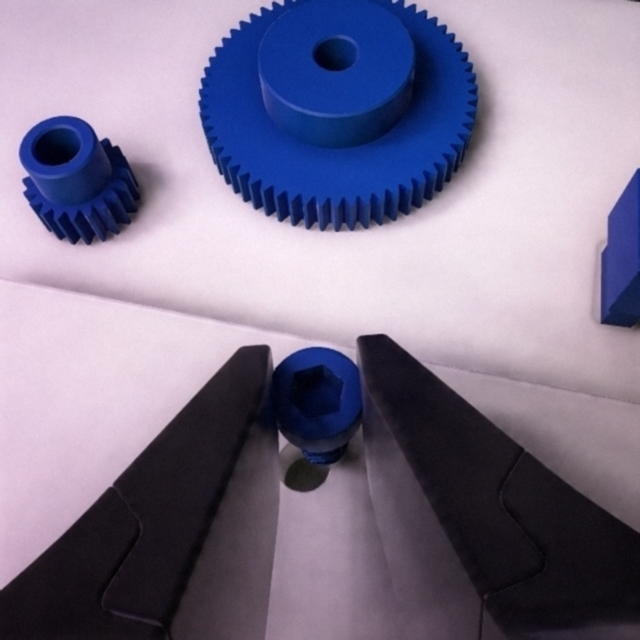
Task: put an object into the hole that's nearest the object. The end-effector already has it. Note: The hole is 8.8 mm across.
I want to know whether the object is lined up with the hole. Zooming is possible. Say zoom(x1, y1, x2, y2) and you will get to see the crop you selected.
zoom(260, 360, 430, 530)
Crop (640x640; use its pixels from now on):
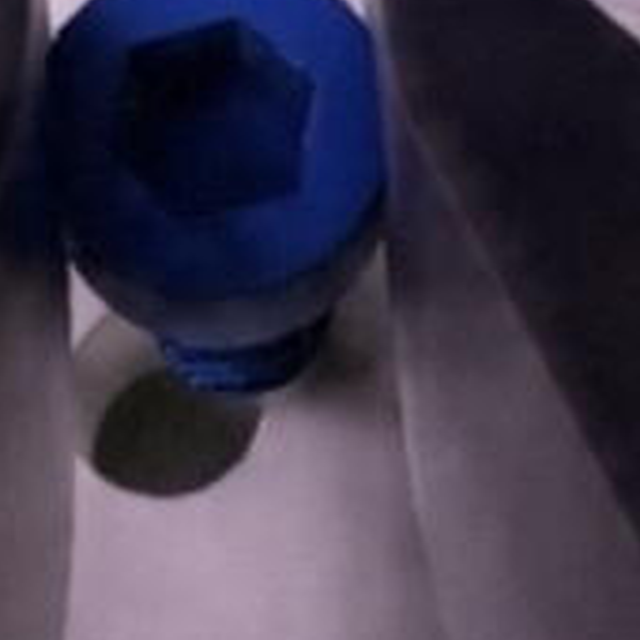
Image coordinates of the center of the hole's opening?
(164, 393)
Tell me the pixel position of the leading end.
(240, 305)
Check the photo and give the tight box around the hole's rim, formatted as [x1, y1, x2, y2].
[65, 295, 263, 495]
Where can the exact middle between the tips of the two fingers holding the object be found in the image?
(175, 53)
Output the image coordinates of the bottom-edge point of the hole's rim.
(163, 495)
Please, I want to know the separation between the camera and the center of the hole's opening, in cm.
12.1 cm
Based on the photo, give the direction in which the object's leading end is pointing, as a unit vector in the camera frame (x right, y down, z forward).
[0.04, 0.39, 0.92]
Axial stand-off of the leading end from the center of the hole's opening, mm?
Unclear when looking along the axis: about 0 to 10 mm. A side view would help.
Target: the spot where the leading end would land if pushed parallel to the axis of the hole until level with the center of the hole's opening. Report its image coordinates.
(243, 324)
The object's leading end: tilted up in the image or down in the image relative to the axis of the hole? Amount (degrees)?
1° up
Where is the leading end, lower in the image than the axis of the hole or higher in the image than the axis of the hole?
Higher
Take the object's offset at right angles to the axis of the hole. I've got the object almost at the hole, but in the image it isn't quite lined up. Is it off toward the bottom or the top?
top
